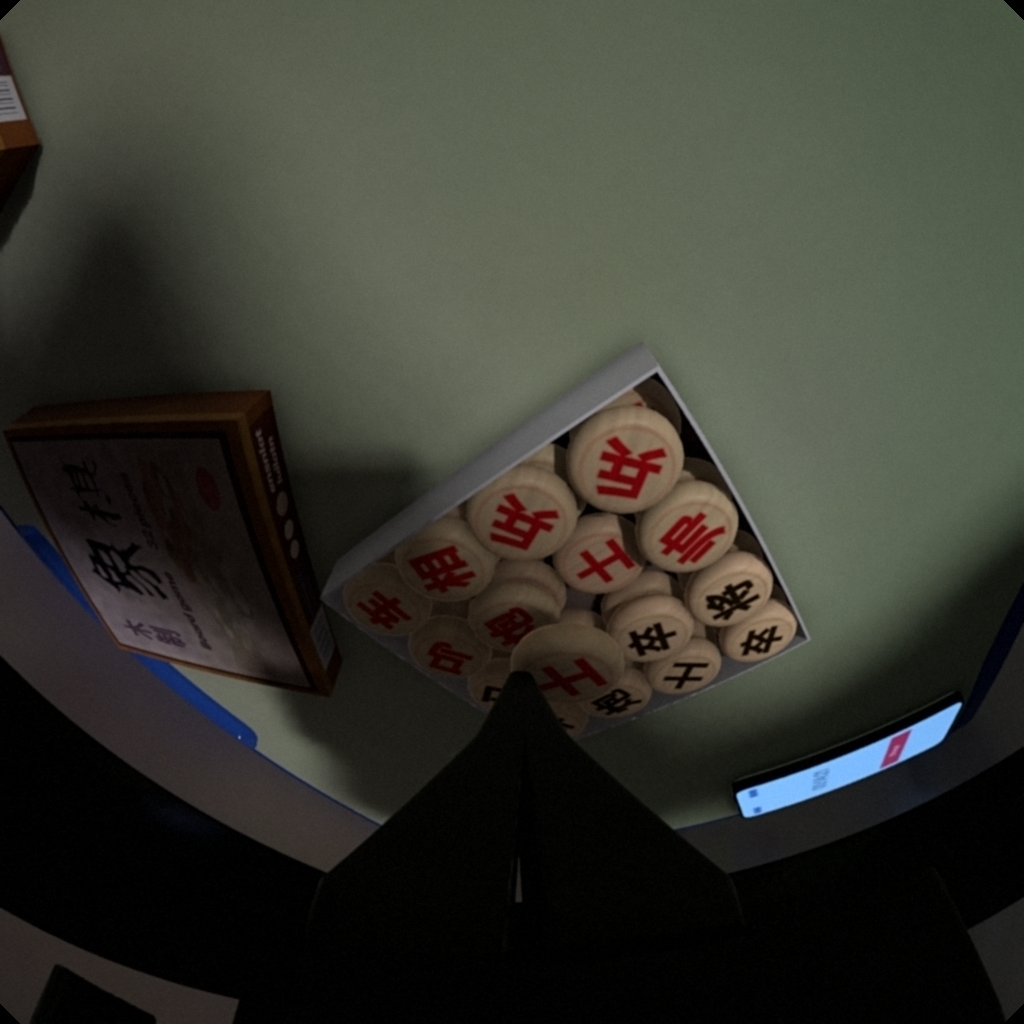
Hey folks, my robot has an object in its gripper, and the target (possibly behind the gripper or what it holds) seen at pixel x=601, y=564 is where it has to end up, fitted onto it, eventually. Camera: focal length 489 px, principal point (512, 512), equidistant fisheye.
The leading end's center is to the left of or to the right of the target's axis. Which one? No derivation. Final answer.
left

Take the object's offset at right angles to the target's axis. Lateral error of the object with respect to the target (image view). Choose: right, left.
Left

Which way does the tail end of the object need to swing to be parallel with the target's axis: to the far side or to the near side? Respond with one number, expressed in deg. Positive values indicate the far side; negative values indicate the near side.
-1

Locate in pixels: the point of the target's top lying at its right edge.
(646, 560)

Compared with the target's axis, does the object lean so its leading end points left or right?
right

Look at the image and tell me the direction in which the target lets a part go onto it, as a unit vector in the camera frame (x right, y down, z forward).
[0.05, -0.59, 0.80]

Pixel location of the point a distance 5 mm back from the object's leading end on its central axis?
(567, 669)

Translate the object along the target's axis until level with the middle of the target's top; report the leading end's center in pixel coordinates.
(564, 577)

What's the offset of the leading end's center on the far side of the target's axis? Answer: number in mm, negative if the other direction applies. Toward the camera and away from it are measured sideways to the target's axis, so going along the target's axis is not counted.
3.5

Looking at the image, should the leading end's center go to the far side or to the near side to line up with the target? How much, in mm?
near side, 3.5 mm

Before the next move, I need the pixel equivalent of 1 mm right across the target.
3.6

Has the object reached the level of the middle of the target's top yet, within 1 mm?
no

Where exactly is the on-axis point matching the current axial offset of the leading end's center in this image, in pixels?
(610, 639)

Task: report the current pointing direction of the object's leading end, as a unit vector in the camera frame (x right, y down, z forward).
[0.09, -0.61, 0.79]

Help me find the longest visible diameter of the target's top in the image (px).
90 px

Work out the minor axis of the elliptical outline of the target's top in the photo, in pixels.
65 px
